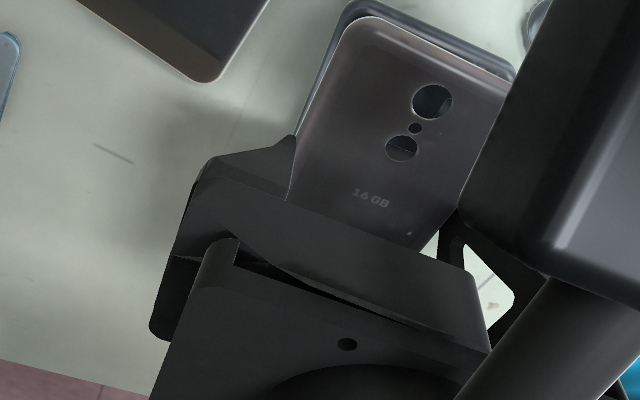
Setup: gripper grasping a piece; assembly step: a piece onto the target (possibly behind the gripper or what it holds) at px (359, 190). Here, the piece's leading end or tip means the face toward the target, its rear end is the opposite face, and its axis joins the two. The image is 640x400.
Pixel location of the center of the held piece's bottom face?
[357, 204]
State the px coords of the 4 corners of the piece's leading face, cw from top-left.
[355, 5], [546, 96], [359, 321], [230, 277]
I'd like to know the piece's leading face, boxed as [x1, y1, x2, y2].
[230, 5, 546, 321]
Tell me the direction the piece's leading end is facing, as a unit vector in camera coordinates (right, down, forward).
[0.10, -0.64, 0.76]
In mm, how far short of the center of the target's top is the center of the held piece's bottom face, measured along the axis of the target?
9.2 mm
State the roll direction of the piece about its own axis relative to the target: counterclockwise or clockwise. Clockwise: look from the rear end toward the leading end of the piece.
Clockwise
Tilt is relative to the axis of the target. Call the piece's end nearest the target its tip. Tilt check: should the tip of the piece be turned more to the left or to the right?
left
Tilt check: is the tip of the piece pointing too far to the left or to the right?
right
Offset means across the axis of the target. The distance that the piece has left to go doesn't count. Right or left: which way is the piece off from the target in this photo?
It's off to the left.
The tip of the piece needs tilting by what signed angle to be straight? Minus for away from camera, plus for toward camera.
-3°
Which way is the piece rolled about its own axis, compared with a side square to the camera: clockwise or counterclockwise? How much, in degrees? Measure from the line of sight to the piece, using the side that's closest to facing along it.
23° clockwise
